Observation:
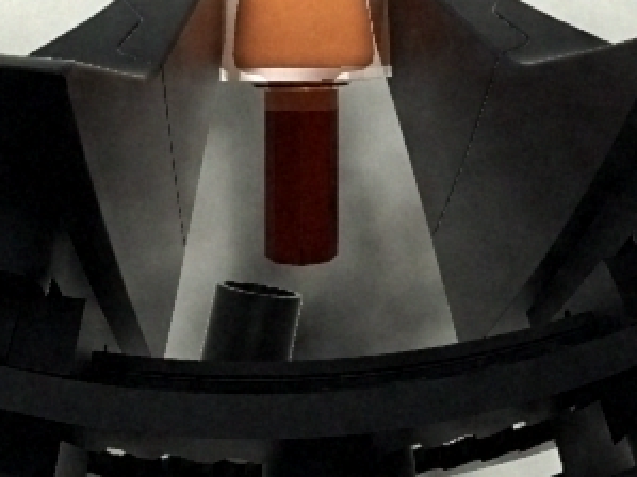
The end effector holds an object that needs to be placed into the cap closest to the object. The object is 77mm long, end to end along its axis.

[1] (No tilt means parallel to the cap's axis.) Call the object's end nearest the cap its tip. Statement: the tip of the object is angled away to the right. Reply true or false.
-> true
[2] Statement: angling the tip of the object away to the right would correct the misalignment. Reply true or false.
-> false
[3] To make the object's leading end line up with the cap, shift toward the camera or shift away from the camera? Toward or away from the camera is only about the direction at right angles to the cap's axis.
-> away
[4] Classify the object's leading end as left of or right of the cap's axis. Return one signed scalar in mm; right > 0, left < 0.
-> 6.4
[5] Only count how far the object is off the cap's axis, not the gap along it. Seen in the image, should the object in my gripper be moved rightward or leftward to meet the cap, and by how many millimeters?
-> Leftward, 6.4 mm
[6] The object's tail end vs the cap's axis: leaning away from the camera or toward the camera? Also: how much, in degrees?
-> toward, 14°
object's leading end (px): [301, 255]
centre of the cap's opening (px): [259, 289]
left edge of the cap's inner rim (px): [222, 282]
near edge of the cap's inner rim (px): [257, 293]
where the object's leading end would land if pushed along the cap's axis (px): [292, 301]
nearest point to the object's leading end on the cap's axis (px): [267, 247]
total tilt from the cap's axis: 17°
